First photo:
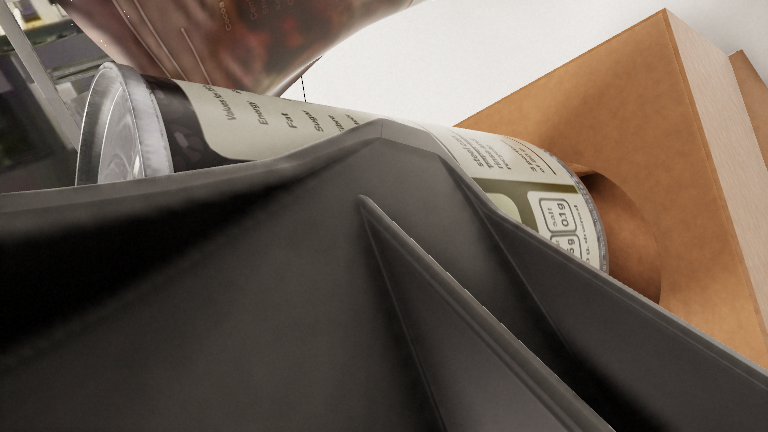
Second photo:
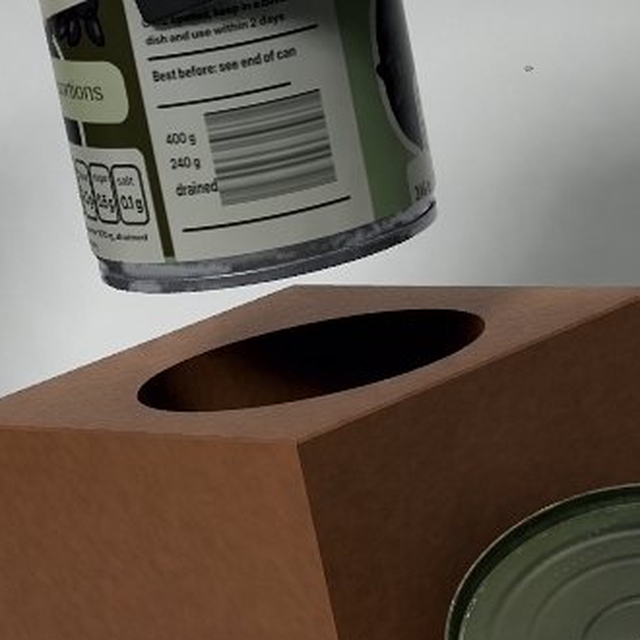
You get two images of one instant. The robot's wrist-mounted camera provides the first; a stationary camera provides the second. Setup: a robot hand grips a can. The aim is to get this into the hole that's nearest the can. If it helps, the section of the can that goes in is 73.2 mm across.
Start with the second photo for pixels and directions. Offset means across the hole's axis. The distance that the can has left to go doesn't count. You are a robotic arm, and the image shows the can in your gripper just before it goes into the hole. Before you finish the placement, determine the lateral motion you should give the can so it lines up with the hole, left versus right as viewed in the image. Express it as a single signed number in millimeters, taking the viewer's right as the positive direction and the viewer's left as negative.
+3.5 mm
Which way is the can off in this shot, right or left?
It's off to the left.
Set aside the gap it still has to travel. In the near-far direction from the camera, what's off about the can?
It's too far from the camera.
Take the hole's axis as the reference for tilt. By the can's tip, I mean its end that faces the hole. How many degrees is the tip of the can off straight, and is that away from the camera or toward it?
2°, away from the camera
